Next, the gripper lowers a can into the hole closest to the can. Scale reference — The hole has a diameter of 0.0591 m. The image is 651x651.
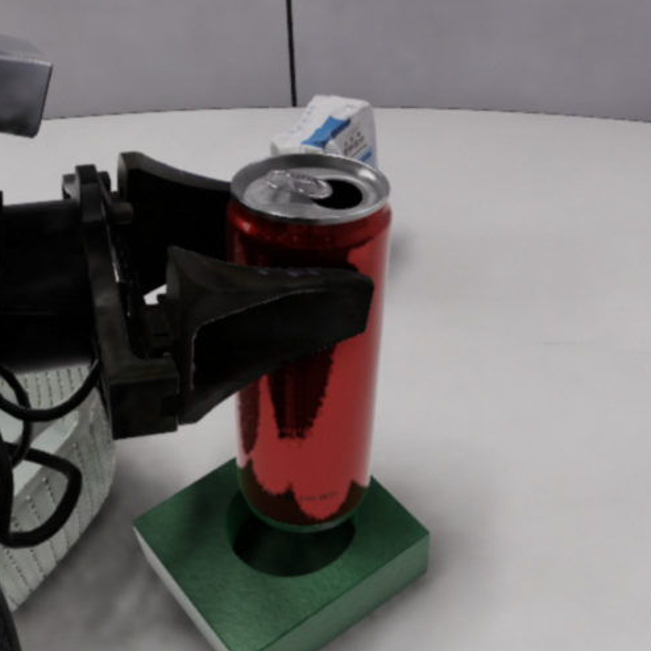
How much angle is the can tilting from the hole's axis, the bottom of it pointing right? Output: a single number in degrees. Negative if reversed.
-6

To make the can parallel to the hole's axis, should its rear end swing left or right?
Left

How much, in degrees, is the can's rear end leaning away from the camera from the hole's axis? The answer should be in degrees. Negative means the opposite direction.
8

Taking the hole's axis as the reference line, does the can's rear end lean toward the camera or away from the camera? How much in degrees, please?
8° away

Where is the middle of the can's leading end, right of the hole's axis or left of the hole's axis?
Right

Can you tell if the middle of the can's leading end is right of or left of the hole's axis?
Right

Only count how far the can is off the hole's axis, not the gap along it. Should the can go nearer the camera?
Yes

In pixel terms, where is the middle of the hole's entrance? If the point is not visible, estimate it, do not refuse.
(290, 519)

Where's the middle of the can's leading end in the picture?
(303, 489)

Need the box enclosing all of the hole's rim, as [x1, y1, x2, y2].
[225, 466, 357, 576]

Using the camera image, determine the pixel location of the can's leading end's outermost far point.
(296, 449)

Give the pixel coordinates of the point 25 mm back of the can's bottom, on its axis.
(304, 448)

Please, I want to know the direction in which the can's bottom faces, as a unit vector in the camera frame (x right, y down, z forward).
[-0.06, 0.73, 0.68]

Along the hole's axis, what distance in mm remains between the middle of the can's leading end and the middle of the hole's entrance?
5.9 mm

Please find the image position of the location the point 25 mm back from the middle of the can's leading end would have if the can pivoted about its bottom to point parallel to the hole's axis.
(299, 455)

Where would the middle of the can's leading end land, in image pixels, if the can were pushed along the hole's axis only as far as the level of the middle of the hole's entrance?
(304, 497)
